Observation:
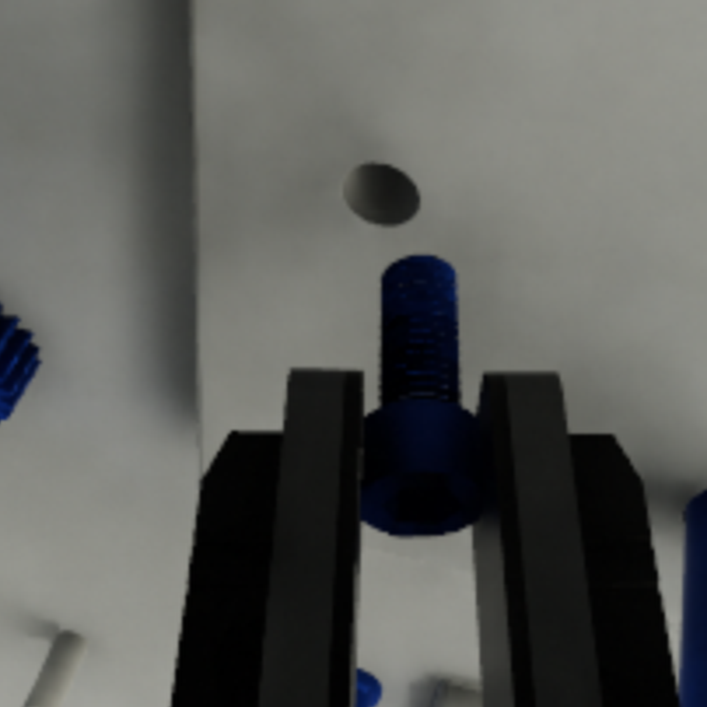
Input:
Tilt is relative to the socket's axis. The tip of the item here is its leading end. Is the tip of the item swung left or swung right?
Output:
It's swung left.
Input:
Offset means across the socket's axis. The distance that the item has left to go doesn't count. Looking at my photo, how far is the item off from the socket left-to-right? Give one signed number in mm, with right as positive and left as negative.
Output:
+6.9 mm
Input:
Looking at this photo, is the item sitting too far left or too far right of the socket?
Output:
It's sitting too far right.
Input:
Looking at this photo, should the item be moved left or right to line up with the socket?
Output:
It should be moved left.
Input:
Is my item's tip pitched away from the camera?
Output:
No.
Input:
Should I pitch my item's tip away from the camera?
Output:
Yes.
